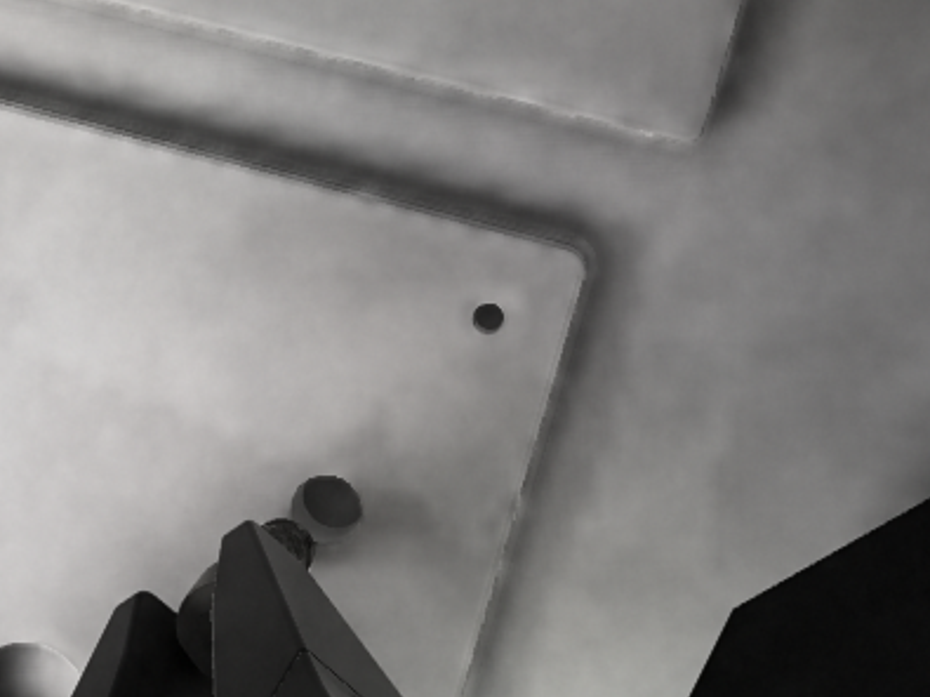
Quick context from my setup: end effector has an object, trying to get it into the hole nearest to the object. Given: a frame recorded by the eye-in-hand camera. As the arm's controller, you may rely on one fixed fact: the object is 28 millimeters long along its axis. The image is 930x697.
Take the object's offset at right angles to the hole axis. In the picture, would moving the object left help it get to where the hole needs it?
No
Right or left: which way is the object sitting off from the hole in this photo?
left
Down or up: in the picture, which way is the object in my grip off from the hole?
down
